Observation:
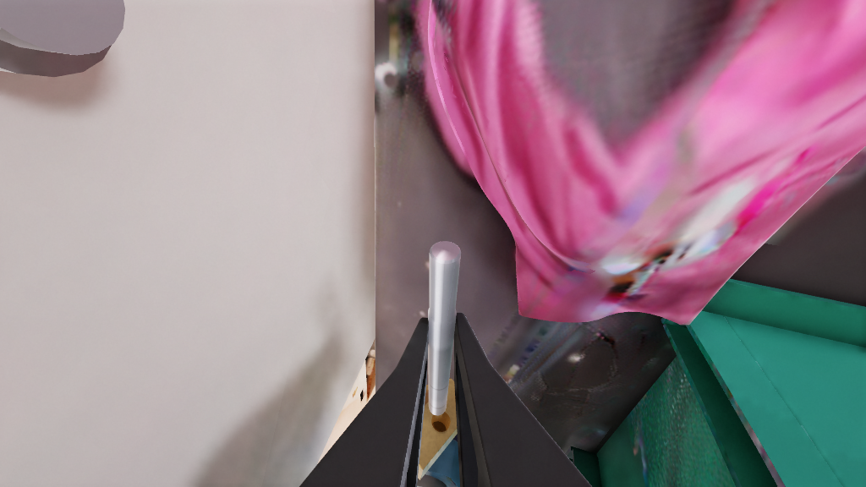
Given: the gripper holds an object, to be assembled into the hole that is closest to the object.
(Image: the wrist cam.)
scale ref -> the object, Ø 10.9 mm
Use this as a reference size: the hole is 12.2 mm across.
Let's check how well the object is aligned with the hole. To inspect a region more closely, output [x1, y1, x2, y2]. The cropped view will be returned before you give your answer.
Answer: [370, 370, 470, 470]
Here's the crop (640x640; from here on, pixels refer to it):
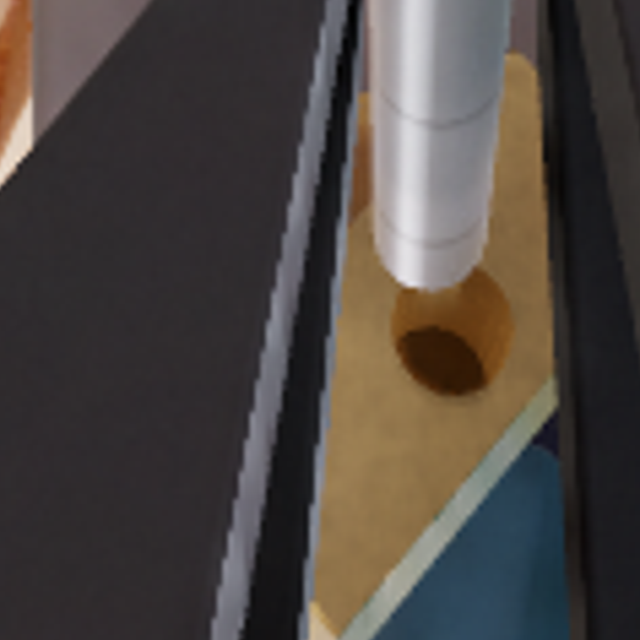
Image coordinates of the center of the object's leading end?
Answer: (430, 230)
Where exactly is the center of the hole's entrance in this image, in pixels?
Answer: (452, 326)
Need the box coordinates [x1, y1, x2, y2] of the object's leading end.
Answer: [373, 170, 486, 292]
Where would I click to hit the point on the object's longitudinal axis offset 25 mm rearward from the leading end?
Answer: (435, 131)
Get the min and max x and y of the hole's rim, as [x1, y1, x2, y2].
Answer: [392, 260, 512, 395]
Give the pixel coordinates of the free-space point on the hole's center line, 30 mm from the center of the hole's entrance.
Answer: (485, 226)
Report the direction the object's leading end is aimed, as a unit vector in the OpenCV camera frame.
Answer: [-0.01, 0.71, 0.70]
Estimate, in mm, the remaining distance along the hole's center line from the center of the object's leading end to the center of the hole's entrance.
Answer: 15.6 mm
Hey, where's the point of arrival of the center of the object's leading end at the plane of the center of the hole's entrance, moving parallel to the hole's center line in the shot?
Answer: (416, 281)
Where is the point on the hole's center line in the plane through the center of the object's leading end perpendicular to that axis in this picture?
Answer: (468, 277)
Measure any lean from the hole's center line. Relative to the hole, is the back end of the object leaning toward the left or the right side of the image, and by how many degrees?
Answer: Toward the left side, 4 degrees
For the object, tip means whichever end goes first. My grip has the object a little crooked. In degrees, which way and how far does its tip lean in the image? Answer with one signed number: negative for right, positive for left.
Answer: -4°
